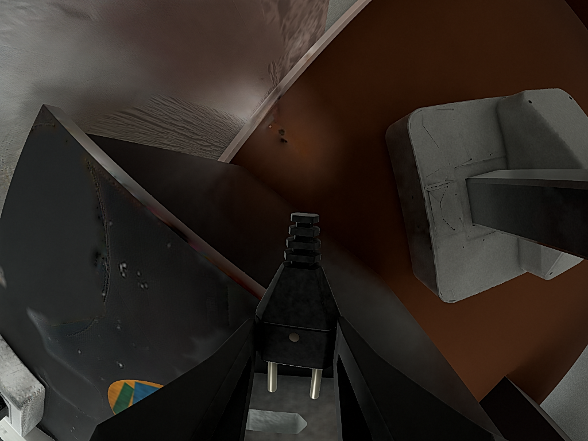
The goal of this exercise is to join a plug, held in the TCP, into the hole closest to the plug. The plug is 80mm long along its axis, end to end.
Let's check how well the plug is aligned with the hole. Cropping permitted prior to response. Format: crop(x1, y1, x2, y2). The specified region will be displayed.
crop(110, 111, 440, 441)
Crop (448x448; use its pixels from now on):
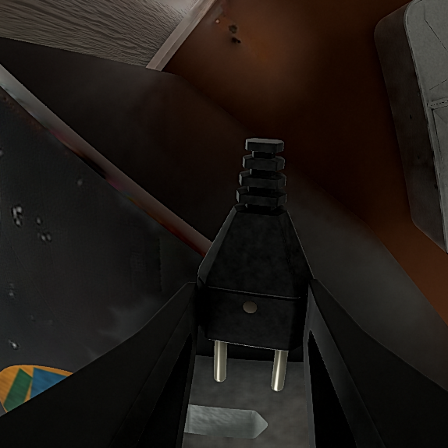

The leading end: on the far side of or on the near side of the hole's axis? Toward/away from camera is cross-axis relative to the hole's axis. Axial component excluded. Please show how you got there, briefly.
Leading end at (248, 385), hole at (219, 421)
Gap along the axis ≈ 22.1 mm
Pushed straight in, it lands at (243, 428)
Its miss has a component of 4.8 px to the near side
Scale that way ≈ 1.91 px/mm
Offset = 4.8 / 1.91 = 2.5 mm
Answer: Near side

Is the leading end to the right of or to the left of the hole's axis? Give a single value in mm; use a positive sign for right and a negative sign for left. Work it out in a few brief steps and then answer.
Leading end at (248, 385), hole at (219, 421)
Gap along the axis ≈ 22.1 mm
Pushed straight in, it lands at (243, 428)
Its miss has a component of 25.0 px right
Scale that way ≈ 2.81 px/mm
Offset = 25.0 / 2.81 = 8.9 mm
Answer: 8.9

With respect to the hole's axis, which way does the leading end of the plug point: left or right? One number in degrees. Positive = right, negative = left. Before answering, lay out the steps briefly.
Leading end at (248, 385)
50 mm back along its center line: (257, 249)
If it were straight, that would be at (260, 249)
The difference has a component of 2.5 px left
At about 3.63 px/mm, that's 2.5 / 3.63 = 0.7 mm
Its tail end leans asin(0.7 / 50) = 1° that way, so its leading end points right
Answer: 1

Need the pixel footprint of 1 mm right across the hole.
2.8

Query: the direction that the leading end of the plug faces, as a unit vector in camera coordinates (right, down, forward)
[-0.06, 0.99, 0.13]

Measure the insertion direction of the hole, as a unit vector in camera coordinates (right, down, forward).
[-0.07, 0.99, 0.13]

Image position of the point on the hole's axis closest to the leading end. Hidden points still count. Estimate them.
(221, 378)
